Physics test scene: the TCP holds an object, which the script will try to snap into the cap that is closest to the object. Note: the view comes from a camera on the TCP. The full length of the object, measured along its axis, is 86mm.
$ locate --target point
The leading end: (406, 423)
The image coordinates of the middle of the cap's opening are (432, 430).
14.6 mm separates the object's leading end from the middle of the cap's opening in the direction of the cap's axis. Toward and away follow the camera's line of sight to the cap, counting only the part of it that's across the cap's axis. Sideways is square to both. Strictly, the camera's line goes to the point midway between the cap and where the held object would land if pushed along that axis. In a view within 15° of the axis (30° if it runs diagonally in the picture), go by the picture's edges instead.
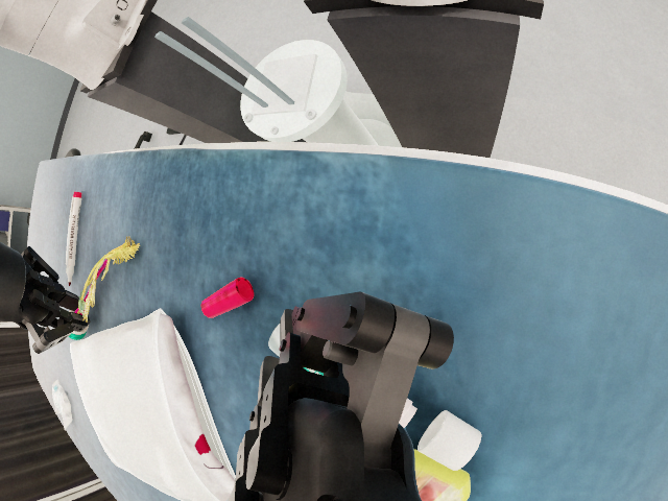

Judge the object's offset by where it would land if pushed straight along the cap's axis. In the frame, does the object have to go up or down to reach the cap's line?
It has to go up in the frame.
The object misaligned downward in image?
Yes
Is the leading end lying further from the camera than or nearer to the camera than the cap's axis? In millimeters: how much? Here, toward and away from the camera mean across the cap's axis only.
Hard to tell from this view: probably between 10.0 mm nearer and 1.0 mm further. A closer look or another angle would help.
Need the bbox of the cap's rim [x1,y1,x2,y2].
[419, 412, 445, 448]
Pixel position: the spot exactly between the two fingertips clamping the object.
(290, 348)
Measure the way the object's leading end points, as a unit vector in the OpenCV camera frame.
[0.77, 0.47, -0.43]
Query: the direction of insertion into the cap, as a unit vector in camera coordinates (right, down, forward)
[0.79, 0.50, -0.35]
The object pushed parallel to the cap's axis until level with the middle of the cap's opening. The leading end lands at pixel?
(428, 437)
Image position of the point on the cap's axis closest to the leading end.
(409, 416)
